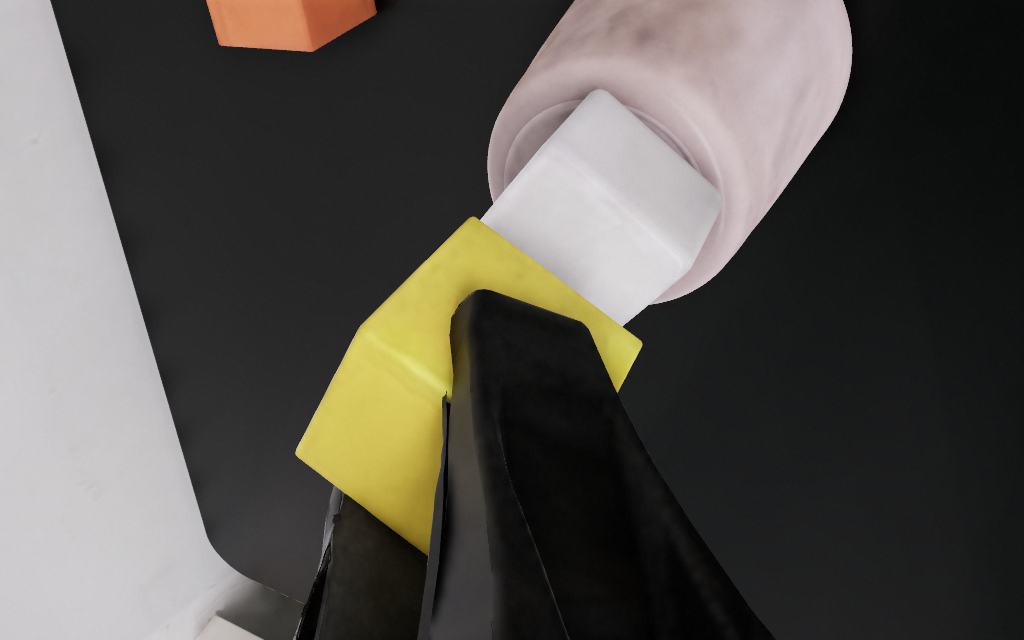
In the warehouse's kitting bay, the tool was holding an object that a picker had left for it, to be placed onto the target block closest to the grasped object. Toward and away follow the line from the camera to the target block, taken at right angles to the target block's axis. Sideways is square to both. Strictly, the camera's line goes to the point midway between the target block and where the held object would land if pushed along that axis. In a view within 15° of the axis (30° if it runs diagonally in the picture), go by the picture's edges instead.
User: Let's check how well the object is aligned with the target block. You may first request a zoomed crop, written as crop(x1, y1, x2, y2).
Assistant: crop(260, 70, 730, 540)
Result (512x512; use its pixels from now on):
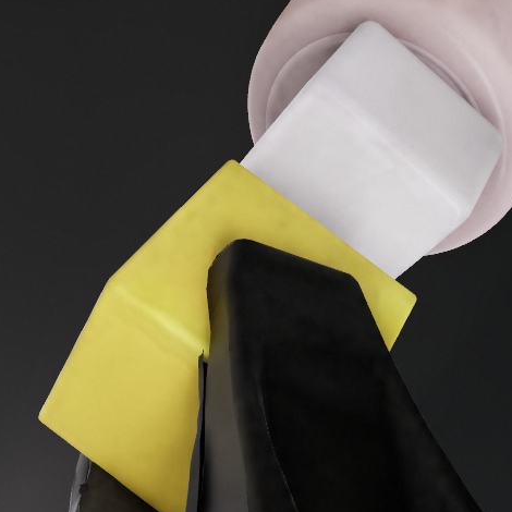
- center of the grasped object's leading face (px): (277, 293)
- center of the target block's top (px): (332, 209)
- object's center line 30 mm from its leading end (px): (186, 415)
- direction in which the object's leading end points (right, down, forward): [0.41, -0.53, 0.74]
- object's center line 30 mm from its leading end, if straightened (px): (188, 421)
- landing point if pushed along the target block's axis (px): (312, 244)

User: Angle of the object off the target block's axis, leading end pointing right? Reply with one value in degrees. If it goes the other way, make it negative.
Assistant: 1.2

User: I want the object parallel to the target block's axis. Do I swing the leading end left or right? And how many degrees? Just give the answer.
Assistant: left, 1.2°

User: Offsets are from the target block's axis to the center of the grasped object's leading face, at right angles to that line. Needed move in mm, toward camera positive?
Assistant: 9 mm

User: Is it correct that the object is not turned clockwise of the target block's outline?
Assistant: Yes

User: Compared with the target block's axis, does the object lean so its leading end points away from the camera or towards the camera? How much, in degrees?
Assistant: away, 1.8°

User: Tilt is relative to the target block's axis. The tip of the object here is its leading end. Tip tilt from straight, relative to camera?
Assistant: 1.8° away from the camera.
